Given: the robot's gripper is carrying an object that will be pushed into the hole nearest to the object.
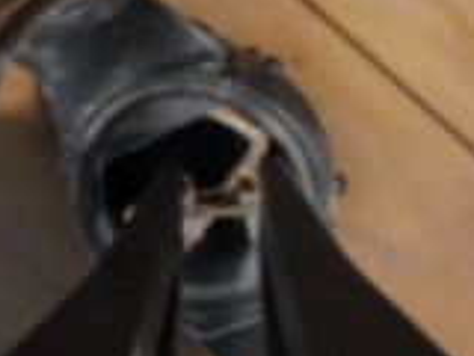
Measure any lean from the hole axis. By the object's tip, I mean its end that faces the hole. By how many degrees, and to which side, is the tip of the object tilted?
8° to the left

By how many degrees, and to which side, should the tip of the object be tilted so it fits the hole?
8° to the right

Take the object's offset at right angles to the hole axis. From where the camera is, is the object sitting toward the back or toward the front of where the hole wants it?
front

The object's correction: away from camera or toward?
Away from the camera.

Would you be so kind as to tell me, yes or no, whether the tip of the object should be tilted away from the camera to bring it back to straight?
Yes

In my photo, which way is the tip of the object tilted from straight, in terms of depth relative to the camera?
Toward the camera

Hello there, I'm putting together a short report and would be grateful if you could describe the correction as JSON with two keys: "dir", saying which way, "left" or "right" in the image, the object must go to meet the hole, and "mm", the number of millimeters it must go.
{"dir": "left", "mm": 4.2}
